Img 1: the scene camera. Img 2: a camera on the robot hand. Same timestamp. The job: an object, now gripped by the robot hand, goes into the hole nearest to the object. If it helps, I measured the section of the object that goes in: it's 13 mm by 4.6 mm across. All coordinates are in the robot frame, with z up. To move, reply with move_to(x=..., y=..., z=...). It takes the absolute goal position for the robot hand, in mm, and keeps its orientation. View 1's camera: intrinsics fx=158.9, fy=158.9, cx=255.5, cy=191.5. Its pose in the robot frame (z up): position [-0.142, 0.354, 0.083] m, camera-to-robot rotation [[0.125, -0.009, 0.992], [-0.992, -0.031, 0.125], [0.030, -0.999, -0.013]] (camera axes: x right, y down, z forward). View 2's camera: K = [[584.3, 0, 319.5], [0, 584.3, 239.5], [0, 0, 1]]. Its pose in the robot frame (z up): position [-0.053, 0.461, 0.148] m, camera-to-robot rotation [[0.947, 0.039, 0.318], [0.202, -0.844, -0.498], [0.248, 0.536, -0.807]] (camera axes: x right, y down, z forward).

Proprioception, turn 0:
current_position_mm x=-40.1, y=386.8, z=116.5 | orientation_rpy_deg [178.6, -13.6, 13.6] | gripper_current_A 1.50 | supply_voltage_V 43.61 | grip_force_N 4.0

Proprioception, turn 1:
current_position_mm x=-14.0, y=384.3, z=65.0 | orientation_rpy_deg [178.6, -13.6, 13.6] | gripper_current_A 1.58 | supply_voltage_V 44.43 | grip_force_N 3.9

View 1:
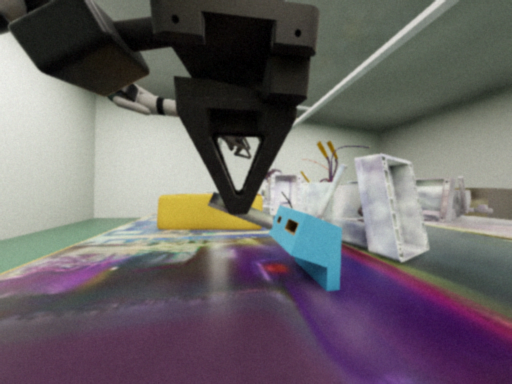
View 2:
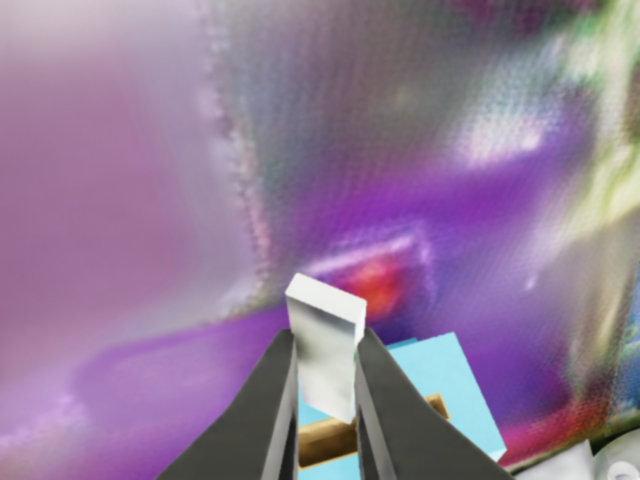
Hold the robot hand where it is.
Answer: move_to(x=-14.0, y=384.3, z=65.0)
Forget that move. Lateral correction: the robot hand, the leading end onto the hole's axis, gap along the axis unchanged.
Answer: move_to(x=-15.1, y=382.8, z=67.9)
